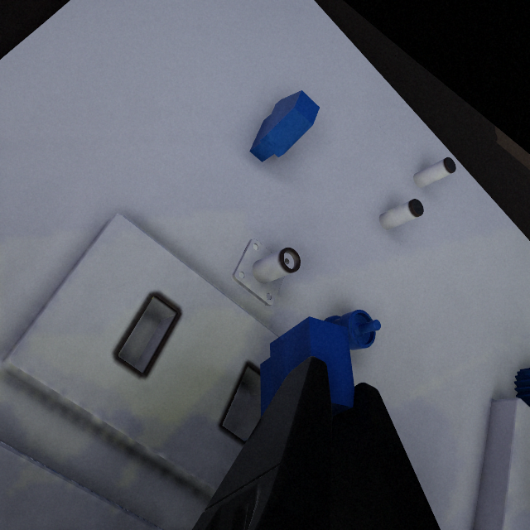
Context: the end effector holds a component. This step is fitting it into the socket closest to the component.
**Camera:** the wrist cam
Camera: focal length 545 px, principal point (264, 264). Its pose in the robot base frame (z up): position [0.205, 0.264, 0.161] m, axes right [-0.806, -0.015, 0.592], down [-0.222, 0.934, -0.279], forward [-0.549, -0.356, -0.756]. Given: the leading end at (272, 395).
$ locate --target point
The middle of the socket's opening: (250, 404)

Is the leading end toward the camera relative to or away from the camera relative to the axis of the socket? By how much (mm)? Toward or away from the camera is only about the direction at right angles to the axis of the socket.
Toward, 2.0 mm

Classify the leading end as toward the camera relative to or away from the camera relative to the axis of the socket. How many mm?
Toward, 2.0 mm

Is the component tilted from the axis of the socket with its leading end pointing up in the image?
No

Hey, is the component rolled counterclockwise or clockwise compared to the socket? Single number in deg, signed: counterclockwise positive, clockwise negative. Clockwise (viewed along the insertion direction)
+20

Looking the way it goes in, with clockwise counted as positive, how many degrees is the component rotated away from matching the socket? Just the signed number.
-20

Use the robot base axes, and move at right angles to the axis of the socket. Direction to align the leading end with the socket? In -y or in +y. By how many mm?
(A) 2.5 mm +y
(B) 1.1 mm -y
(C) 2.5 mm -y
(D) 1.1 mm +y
D

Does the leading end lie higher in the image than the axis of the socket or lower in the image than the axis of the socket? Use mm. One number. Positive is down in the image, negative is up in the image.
-1.5

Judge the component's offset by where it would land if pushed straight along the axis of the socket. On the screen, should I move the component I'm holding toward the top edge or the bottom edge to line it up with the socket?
bottom

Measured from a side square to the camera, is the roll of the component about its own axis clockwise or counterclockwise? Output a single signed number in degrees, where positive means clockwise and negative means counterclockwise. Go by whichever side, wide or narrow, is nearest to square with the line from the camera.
+33

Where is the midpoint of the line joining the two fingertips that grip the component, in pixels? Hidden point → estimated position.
(325, 378)

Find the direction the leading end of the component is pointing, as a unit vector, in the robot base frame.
[-0.06, 0.20, -0.98]

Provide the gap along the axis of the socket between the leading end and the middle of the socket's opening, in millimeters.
13.9 mm

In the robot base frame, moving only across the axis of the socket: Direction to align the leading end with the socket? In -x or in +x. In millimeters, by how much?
-x, 2.2 mm

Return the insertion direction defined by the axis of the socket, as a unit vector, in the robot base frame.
[0.00, 0.00, -1.00]
